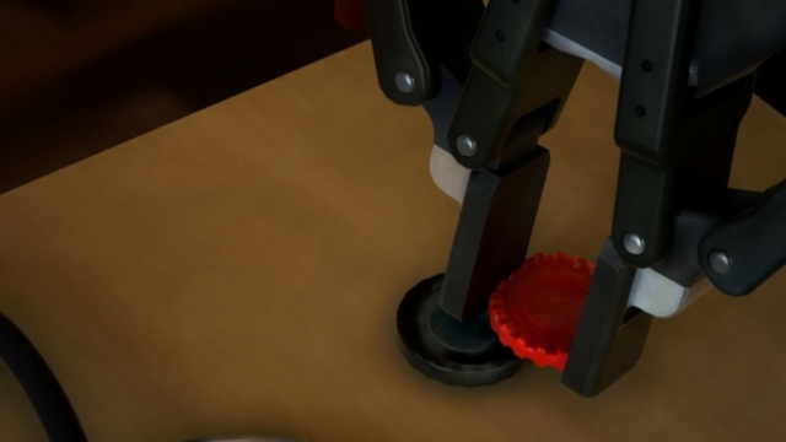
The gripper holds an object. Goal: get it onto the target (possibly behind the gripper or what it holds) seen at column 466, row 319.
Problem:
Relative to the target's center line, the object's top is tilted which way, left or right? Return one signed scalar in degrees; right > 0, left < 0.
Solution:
1

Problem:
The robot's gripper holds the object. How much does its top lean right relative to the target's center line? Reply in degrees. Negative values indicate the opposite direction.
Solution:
1

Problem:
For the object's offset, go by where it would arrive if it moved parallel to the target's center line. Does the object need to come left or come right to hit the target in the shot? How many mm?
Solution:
Left, 20.6 mm

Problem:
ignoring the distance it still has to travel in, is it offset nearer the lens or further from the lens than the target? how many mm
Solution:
nearer the lens, 2.3 mm

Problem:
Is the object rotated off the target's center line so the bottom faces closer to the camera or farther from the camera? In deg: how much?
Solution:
0 deg
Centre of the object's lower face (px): (559, 318)
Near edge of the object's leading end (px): (552, 370)
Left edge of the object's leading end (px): (488, 306)
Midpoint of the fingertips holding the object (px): (537, 337)
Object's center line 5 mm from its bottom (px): (562, 302)
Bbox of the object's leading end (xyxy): [488, 267, 630, 371]
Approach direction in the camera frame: [-0.06, 0.72, 0.69]
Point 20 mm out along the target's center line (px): (474, 257)
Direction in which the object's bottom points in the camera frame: [-0.07, 0.72, 0.69]
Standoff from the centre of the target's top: 7.5 mm
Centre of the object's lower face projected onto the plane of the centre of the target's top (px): (555, 340)
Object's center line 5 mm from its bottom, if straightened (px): (562, 302)
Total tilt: 1 deg
